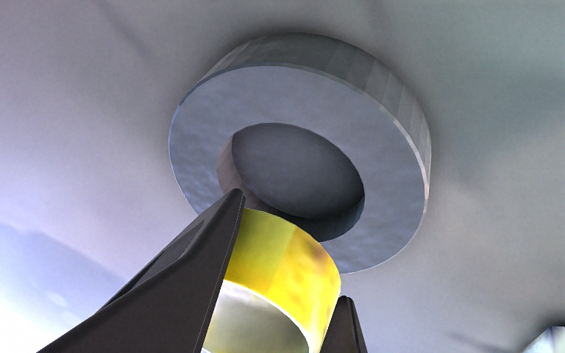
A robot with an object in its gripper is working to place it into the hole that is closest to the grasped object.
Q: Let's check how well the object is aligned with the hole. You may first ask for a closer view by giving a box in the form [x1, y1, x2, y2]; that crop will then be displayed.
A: [120, 53, 420, 353]
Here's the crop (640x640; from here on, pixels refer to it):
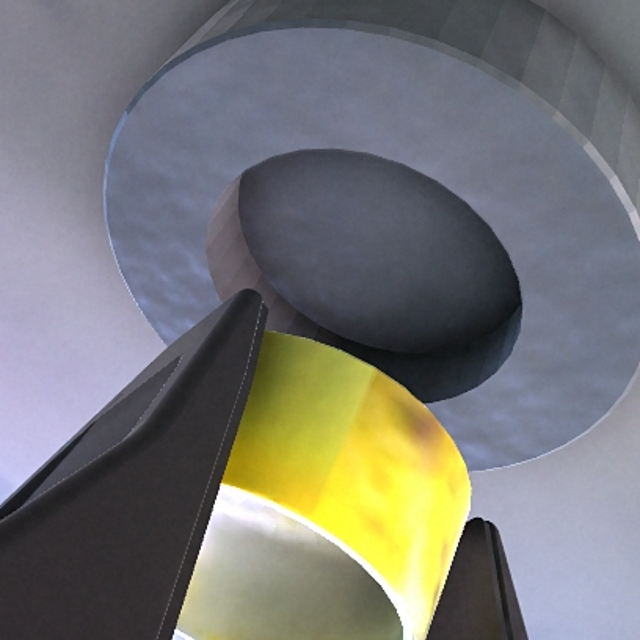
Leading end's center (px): (305, 449)
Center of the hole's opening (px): (357, 290)
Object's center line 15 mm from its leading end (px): (253, 564)
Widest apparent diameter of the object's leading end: 344 px
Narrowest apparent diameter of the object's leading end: 194 px
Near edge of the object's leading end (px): (352, 348)
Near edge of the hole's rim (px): (411, 167)
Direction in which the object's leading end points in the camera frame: [0.32, -0.63, 0.71]
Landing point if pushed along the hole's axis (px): (361, 323)
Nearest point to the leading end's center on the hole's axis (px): (298, 415)
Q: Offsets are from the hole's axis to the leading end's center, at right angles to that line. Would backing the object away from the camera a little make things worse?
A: Yes
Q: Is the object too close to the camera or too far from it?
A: Too far
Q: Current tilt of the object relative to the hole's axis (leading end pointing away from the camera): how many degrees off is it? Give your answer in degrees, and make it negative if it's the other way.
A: -1
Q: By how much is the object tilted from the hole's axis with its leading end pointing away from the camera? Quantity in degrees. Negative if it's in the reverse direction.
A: -1
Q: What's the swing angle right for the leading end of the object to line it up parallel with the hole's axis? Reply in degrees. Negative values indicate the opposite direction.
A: 0
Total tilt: 1°
